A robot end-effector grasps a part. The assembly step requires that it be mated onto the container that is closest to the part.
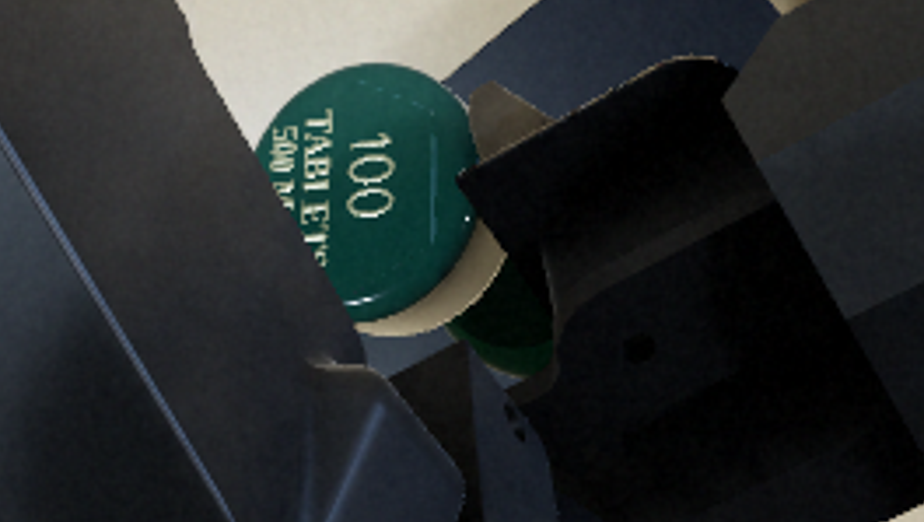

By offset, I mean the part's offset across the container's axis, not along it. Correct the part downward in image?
Yes
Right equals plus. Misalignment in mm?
-10.7 mm
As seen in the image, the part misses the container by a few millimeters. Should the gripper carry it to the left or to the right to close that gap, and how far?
To the right, 10.7 mm
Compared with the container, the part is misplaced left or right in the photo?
Left
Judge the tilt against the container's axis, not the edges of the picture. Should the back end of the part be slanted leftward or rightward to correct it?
It should be slanted rightward.
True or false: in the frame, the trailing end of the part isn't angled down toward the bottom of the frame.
True
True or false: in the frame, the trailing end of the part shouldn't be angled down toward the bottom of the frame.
False
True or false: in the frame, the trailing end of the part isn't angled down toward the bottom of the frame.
True
